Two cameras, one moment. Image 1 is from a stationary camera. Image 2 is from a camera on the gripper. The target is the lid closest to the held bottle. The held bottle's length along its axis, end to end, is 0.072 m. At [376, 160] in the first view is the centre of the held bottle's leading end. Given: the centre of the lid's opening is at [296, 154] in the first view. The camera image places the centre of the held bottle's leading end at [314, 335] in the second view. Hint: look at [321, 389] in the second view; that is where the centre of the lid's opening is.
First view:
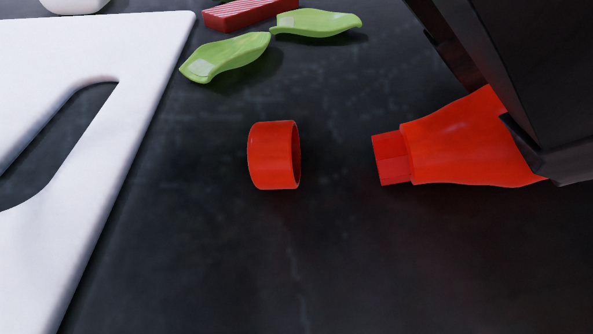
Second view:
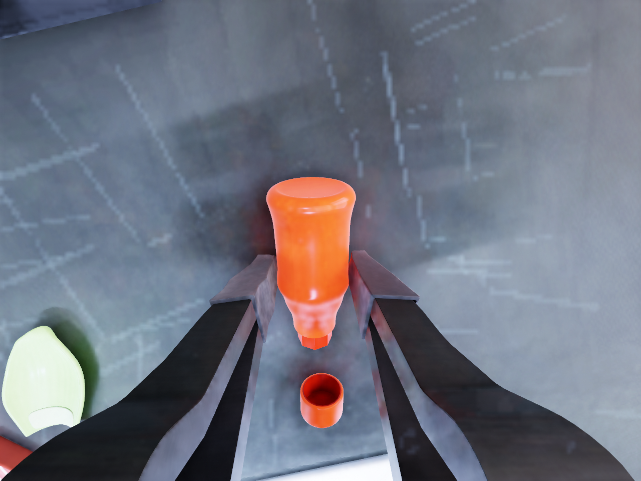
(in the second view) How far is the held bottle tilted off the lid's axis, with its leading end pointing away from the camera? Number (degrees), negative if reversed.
+12
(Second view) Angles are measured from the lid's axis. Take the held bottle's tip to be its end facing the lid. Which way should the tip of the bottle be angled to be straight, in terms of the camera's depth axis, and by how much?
Toward the camera, 12°
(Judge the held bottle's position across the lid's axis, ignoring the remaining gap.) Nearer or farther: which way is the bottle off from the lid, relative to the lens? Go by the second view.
Farther
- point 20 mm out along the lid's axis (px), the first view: [365, 151]
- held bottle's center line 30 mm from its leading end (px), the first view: [485, 138]
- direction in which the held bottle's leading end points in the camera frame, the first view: [-0.94, 0.20, 0.27]
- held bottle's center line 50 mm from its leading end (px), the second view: [312, 242]
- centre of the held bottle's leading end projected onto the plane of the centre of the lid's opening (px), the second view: [314, 376]
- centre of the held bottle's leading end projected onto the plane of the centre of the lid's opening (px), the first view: [300, 163]
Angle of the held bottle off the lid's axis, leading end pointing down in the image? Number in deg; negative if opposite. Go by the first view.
+10
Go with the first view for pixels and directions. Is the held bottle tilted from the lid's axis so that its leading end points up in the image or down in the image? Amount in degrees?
down, 10°
